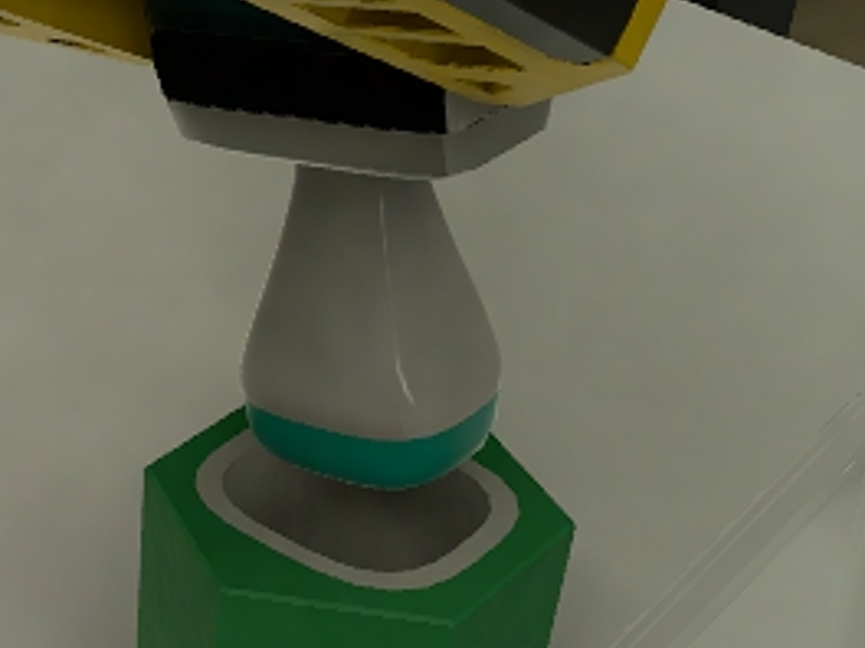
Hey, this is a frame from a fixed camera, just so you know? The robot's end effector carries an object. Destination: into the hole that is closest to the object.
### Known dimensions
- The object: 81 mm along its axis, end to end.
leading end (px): (371, 452)
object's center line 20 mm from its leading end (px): (364, 293)
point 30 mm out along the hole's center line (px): (385, 258)
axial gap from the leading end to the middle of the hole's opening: 2 mm
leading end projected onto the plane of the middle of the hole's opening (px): (369, 468)
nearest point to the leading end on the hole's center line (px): (356, 476)

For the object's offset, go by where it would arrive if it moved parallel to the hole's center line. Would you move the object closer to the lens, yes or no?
Yes

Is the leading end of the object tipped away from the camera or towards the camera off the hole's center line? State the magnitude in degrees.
5° towards

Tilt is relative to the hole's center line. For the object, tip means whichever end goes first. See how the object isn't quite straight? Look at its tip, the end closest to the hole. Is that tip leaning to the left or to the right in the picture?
Right

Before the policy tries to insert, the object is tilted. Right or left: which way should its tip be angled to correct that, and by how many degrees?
Left, 9 degrees
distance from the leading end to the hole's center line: 5 mm
